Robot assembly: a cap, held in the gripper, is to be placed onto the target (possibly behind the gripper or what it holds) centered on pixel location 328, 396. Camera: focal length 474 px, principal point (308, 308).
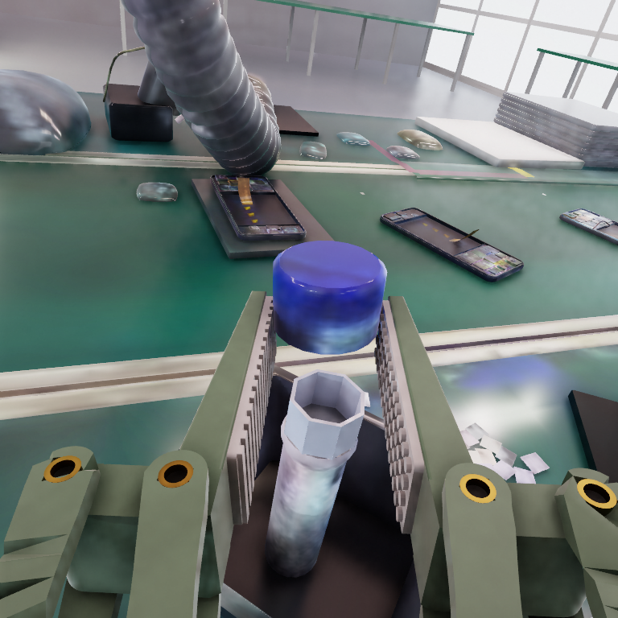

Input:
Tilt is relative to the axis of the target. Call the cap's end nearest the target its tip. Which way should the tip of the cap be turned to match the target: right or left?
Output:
Left

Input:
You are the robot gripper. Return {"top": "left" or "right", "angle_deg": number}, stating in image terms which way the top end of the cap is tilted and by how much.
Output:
{"top": "left", "angle_deg": 6}

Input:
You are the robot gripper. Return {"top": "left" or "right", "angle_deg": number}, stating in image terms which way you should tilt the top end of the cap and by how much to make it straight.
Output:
{"top": "right", "angle_deg": 6}

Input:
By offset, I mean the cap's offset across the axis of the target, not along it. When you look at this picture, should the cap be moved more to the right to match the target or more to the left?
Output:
right

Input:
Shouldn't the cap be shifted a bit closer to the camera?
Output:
No

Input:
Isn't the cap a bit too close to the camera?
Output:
Yes

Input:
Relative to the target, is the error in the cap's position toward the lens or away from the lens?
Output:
Toward the lens
